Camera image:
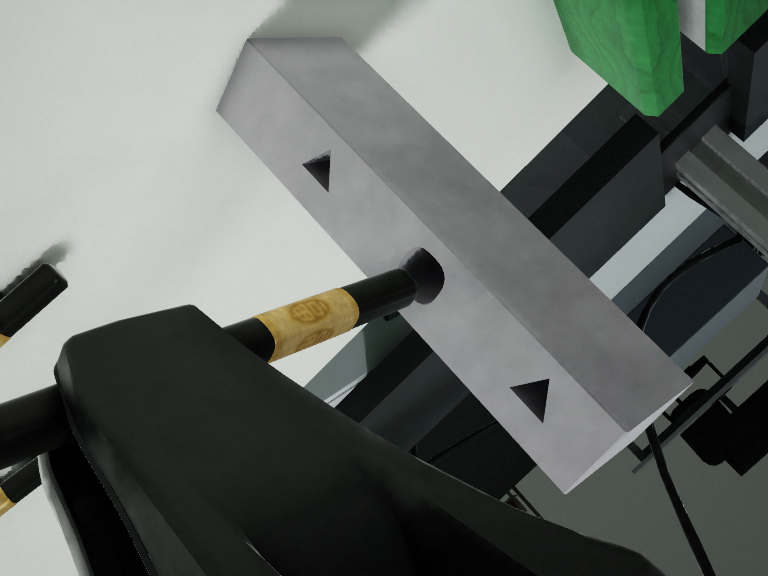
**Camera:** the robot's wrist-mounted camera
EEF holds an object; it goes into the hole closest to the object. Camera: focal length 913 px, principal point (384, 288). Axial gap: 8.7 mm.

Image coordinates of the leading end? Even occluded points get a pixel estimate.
(404, 286)
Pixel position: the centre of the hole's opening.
(420, 275)
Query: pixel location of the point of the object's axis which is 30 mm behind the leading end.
(289, 329)
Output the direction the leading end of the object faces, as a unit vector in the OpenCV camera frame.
[0.62, -0.22, 0.75]
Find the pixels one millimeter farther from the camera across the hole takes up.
4.1
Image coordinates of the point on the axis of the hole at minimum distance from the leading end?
(392, 285)
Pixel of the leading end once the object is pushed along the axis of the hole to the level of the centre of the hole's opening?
(432, 277)
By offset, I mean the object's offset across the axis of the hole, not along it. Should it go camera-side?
No.
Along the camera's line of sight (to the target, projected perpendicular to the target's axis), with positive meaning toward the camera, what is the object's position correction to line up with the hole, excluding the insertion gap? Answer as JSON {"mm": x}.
{"mm": -2.6}
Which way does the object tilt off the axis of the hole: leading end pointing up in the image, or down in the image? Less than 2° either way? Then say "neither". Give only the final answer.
neither
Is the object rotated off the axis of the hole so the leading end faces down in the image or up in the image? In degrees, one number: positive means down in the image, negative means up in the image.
-1
